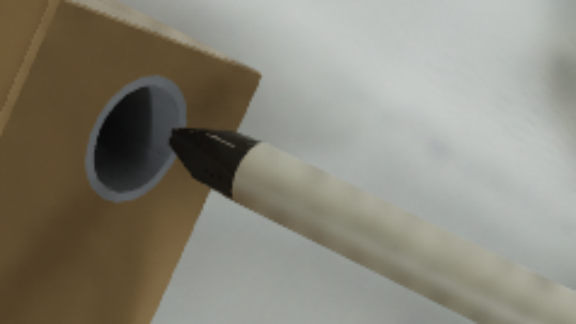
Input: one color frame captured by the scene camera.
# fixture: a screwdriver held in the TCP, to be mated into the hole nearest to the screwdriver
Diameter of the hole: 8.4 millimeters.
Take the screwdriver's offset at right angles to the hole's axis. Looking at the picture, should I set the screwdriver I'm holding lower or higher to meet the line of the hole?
lower

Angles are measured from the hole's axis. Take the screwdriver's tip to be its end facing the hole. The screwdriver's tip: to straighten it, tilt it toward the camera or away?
Away, by 10.5°.

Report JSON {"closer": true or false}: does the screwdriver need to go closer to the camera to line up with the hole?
{"closer": true}

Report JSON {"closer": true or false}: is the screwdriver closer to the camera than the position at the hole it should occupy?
{"closer": false}

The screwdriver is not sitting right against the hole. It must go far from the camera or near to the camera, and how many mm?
Near to the camera, by 1 mm.
